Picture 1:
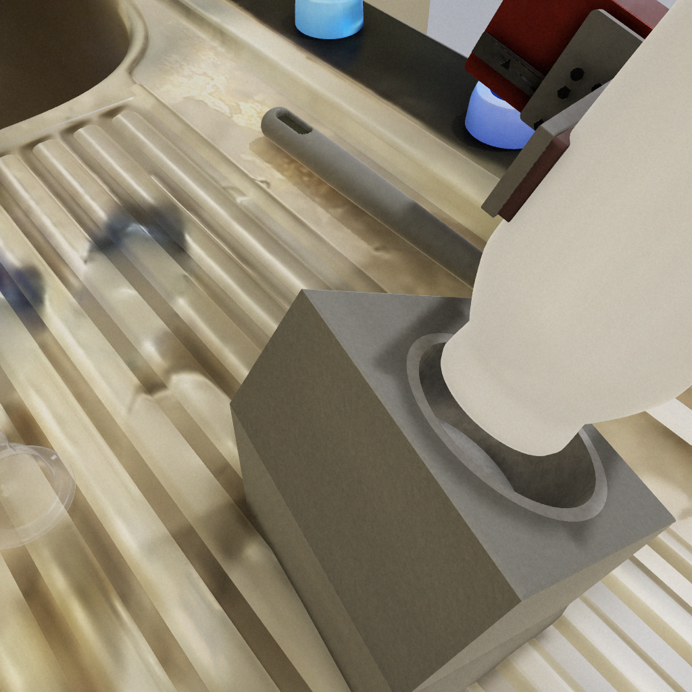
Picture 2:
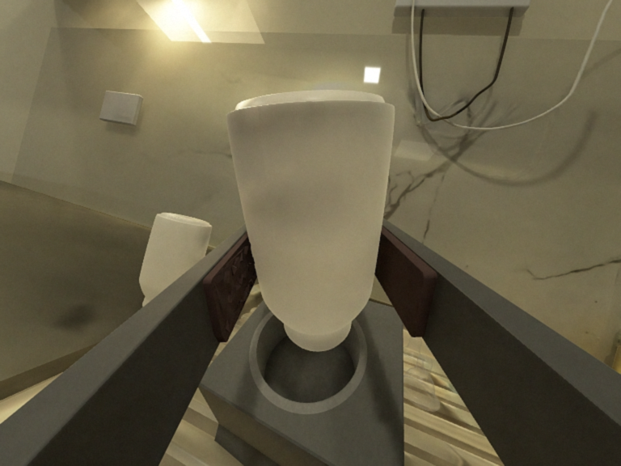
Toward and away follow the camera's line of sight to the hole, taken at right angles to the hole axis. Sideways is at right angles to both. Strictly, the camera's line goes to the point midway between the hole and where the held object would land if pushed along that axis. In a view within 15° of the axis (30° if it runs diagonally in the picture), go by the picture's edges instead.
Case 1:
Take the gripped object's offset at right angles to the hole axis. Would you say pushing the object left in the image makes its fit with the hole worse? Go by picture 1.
Yes
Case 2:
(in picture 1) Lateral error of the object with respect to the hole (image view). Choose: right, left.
Left
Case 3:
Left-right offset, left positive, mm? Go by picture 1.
4.9 mm
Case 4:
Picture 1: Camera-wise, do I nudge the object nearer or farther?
farther
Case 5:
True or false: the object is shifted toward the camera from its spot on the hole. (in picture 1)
True
